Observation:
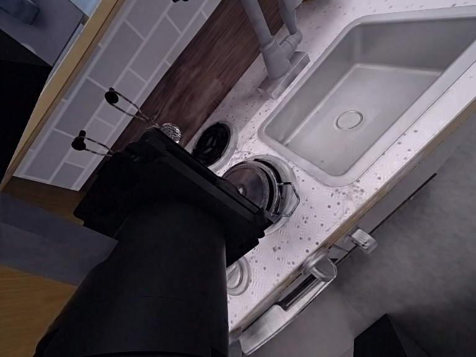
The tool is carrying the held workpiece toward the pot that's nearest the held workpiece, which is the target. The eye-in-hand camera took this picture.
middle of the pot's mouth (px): (240, 195)
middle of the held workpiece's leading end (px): (236, 197)
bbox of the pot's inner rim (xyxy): [212, 161, 275, 233]
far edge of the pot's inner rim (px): (217, 183)
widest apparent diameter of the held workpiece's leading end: 75 px
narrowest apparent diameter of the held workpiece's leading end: 54 px
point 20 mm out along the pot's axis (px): (231, 190)
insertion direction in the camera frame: [0.56, 0.36, 0.75]
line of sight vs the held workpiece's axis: 44°
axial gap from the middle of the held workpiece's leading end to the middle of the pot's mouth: 6.4 mm
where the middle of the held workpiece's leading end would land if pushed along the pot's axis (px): (239, 198)
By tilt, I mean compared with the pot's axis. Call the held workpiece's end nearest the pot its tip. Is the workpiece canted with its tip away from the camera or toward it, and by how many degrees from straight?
Tip toward the camera, 5°
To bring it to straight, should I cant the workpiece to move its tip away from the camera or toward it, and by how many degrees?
Tip away from the camera, 5°
